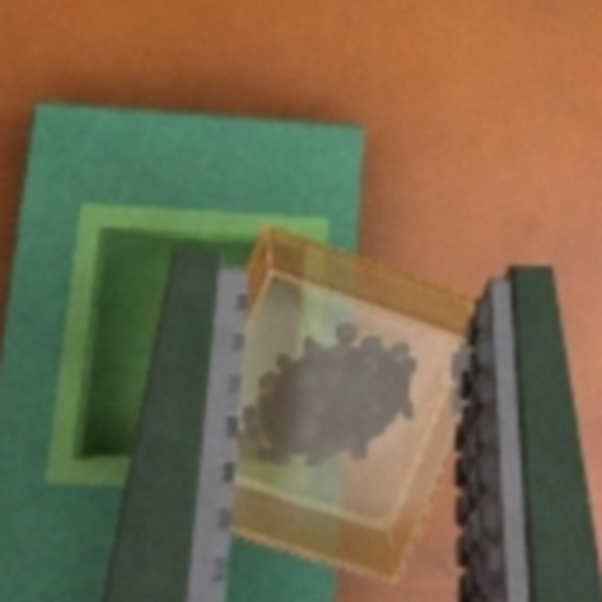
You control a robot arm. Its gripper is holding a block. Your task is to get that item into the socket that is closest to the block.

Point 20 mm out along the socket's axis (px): (186, 339)
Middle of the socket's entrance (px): (193, 344)
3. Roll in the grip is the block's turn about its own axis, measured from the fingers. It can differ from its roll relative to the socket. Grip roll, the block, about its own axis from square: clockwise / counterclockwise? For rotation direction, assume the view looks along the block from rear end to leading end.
Clockwise
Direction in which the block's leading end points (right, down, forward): [-0.16, -0.08, 0.98]
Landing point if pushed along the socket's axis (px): (317, 380)
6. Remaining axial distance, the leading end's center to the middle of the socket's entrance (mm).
Unclear from nearly end-on: about 15 to 34 mm. A side view would help.
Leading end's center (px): (328, 379)
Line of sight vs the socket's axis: 3°
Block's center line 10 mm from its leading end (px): (332, 410)
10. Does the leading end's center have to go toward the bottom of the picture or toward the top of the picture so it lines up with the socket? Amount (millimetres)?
5.0 mm up
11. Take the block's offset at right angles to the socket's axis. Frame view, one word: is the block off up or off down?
down
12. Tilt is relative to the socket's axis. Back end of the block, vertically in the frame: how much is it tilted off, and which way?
20°, down
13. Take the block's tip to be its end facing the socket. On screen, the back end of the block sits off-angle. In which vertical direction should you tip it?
Up
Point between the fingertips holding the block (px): (356, 331)
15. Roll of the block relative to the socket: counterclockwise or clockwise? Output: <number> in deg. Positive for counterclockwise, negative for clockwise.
-17
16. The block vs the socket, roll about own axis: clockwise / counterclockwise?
Clockwise
